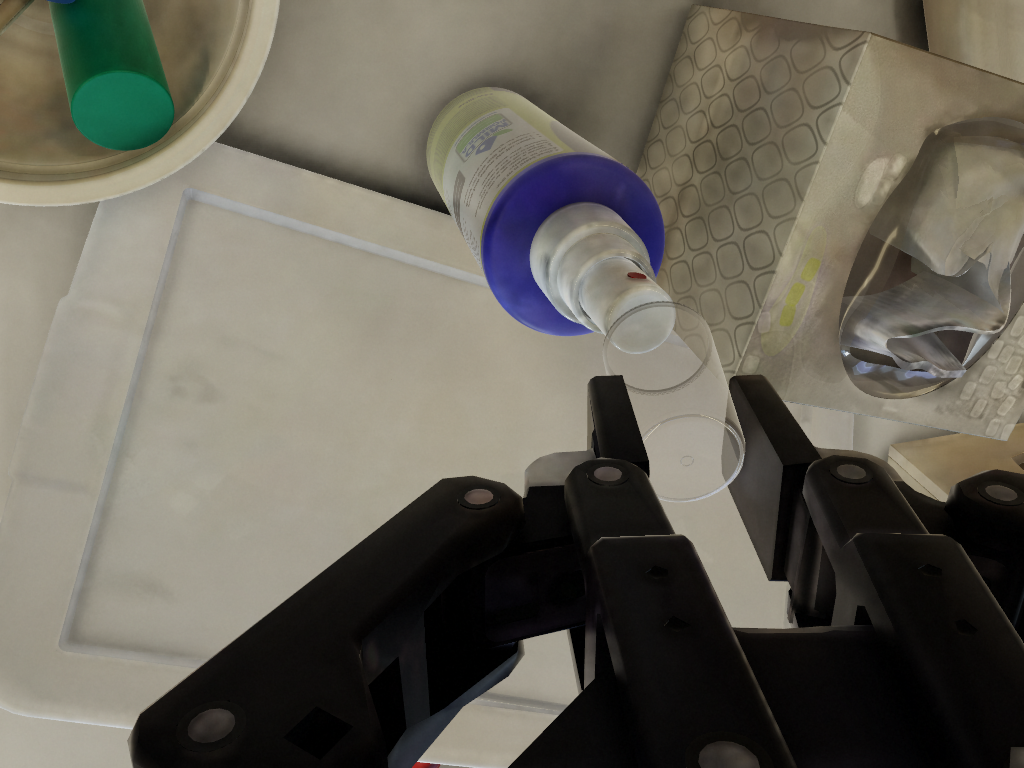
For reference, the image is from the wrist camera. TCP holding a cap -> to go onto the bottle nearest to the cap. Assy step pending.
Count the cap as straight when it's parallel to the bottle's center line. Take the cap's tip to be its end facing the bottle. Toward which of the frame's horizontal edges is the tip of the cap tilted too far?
Toward the top edge

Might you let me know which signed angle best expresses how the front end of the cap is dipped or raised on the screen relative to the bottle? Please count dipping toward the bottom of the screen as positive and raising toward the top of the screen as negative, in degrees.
-9°

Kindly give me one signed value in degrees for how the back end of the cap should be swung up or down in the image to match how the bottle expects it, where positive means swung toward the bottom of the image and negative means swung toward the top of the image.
-9°

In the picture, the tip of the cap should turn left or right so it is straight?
left

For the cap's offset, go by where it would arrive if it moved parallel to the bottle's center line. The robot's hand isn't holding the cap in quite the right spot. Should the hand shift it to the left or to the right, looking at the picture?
It should shift it to the left.

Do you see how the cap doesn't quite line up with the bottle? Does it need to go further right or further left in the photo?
It needs to go further left.

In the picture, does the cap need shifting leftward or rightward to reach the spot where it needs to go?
It needs shifting leftward.

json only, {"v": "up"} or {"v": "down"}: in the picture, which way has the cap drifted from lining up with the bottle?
{"v": "down"}

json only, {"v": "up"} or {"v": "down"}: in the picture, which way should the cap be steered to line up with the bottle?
{"v": "up"}

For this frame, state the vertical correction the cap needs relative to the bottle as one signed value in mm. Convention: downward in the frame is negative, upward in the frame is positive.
+3.0 mm
